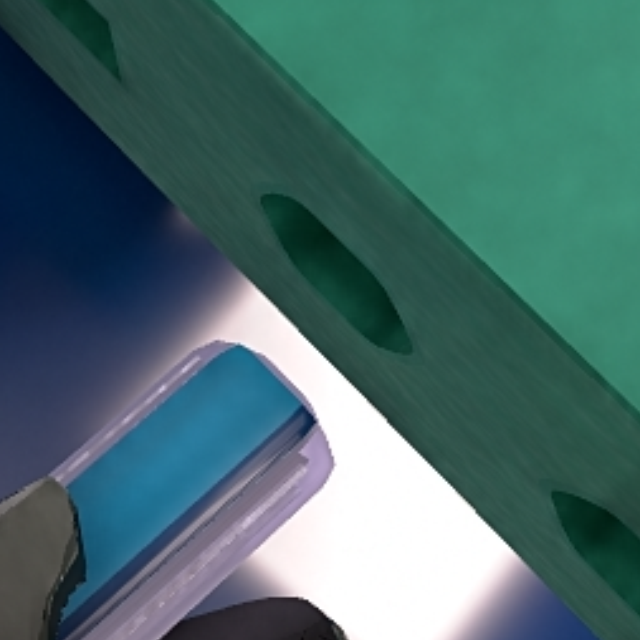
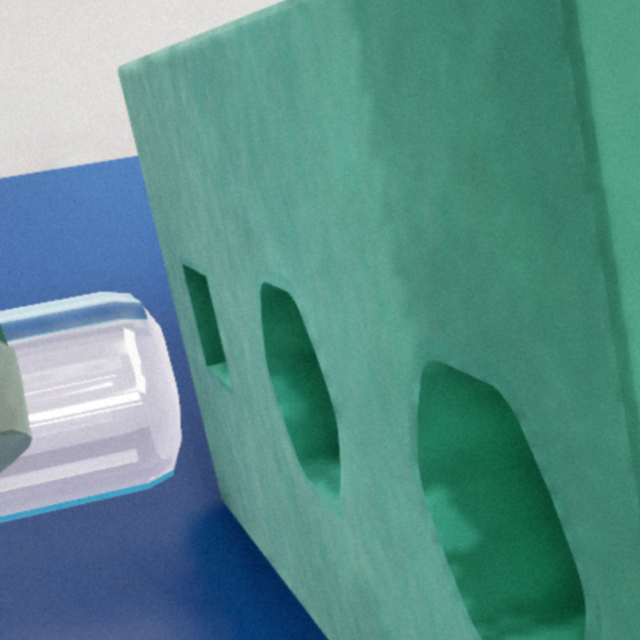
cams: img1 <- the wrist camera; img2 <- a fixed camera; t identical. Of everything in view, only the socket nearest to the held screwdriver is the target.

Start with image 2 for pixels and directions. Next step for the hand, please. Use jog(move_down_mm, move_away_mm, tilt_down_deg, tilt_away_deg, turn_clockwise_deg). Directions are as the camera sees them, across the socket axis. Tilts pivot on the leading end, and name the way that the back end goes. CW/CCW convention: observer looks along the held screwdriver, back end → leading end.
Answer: jog(5.5, 10.7, 4, 2, 0)
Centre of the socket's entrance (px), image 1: (335, 274)
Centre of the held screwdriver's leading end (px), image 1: (286, 392)
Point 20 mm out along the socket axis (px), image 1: (221, 375)
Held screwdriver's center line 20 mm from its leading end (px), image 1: (164, 501)
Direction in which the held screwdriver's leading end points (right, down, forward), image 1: [0.73, -0.63, 0.27]
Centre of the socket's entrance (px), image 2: (298, 390)
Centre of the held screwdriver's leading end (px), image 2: (167, 380)
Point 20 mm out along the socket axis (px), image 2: (145, 435)
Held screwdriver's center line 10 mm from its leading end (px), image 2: (80, 398)
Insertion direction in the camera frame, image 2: [0.95, -0.27, 0.18]
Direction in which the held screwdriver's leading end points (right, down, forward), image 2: [0.96, -0.20, 0.21]
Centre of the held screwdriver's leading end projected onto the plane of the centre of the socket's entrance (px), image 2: (306, 340)
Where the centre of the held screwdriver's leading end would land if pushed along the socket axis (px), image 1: (386, 302)
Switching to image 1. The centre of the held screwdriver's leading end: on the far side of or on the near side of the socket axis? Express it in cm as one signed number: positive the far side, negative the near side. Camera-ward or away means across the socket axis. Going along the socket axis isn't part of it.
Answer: -0.98
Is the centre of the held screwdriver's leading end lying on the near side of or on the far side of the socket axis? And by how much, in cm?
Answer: 0.98 cm to the near side
